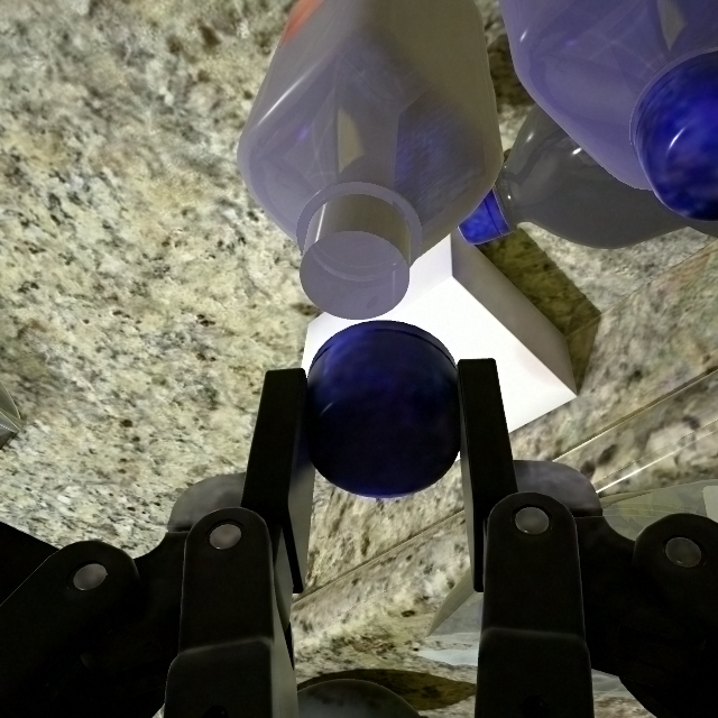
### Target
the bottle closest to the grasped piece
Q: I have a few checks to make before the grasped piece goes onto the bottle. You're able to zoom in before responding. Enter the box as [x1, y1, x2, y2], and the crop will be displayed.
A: [220, 180, 600, 560]
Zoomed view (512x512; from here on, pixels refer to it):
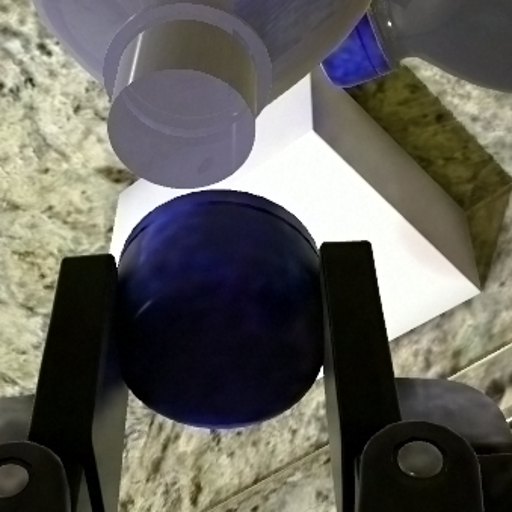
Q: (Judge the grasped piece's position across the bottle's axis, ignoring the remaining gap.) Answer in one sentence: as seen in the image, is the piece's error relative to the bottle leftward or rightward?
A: Its error is rightward.
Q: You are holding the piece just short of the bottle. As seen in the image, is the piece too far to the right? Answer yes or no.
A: Yes
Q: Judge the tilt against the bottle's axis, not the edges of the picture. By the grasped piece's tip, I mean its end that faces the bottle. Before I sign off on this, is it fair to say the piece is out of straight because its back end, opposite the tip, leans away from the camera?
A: No
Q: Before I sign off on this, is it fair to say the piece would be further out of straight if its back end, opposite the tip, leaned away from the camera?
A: No
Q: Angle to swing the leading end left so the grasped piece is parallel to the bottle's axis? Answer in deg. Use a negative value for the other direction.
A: -1
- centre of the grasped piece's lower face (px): [220, 275]
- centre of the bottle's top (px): [181, 132]
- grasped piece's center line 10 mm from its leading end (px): [219, 317]
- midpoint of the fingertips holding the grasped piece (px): [218, 299]
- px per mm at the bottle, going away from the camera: 4.6
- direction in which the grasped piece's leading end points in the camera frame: [0.04, -0.56, 0.83]
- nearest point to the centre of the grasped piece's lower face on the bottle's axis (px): [166, 272]
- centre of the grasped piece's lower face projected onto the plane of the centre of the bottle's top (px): [227, 134]
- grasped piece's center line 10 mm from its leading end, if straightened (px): [217, 324]
